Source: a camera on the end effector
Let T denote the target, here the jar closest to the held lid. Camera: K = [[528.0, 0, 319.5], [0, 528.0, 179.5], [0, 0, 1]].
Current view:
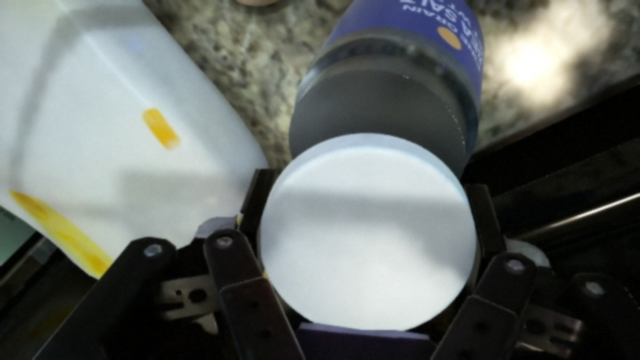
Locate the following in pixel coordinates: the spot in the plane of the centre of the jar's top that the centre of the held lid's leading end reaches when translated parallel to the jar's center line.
(375, 196)

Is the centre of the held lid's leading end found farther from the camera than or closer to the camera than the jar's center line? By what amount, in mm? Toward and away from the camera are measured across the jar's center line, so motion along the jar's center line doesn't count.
farther, 17.1 mm

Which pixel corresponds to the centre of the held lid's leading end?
(366, 231)

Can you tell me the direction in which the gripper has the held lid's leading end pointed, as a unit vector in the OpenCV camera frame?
[0.08, -0.41, 0.91]

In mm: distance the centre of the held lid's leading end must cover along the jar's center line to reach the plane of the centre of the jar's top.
18.1 mm

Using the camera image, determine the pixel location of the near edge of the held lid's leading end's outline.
(390, 134)

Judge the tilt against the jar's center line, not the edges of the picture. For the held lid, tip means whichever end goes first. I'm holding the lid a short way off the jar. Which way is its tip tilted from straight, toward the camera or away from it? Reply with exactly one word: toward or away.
away

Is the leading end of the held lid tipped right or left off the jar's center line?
left

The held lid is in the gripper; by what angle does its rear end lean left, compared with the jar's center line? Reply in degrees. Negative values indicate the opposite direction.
-7.3

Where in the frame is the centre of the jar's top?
(373, 153)
